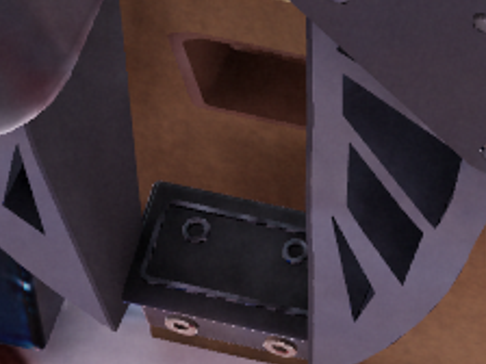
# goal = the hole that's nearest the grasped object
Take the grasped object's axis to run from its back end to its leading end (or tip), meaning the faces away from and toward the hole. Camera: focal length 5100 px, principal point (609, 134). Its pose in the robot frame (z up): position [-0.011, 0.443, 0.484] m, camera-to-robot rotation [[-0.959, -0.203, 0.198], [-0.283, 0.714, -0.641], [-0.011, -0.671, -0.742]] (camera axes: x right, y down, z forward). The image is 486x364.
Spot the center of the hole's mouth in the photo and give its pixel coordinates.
(294, 91)
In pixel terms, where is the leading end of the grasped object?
(267, 217)
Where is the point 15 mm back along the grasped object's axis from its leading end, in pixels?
(229, 333)
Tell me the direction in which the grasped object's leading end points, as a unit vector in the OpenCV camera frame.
[0.26, -0.88, 0.40]
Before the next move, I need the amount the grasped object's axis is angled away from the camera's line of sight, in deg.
68°
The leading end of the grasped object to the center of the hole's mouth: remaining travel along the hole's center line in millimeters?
10.1 mm
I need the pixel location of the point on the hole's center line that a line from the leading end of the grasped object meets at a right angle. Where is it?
(266, 153)
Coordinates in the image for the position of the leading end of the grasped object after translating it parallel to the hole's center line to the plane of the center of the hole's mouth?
(295, 155)
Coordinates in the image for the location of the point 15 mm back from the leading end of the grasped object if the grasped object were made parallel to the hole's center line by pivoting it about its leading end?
(224, 313)
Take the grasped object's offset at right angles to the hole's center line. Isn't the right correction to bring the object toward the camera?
Yes
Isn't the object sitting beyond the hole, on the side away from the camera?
Yes
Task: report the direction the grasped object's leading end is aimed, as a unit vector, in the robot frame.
[0.00, -0.96, 0.29]
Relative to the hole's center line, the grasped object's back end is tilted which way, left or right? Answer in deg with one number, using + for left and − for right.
-6
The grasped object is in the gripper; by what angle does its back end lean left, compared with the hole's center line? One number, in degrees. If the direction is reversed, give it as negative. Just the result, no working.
-6
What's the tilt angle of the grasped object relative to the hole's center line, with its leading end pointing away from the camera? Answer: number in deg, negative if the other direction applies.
-16
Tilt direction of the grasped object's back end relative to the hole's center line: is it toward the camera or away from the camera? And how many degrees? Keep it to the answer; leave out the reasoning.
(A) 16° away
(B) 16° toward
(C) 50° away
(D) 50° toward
A
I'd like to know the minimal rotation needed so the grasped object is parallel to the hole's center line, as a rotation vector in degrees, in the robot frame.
[17, 0, 0]
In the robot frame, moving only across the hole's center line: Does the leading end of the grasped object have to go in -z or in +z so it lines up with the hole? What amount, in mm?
+z, 11.3 mm
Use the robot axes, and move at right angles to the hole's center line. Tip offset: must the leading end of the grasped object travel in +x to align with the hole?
no
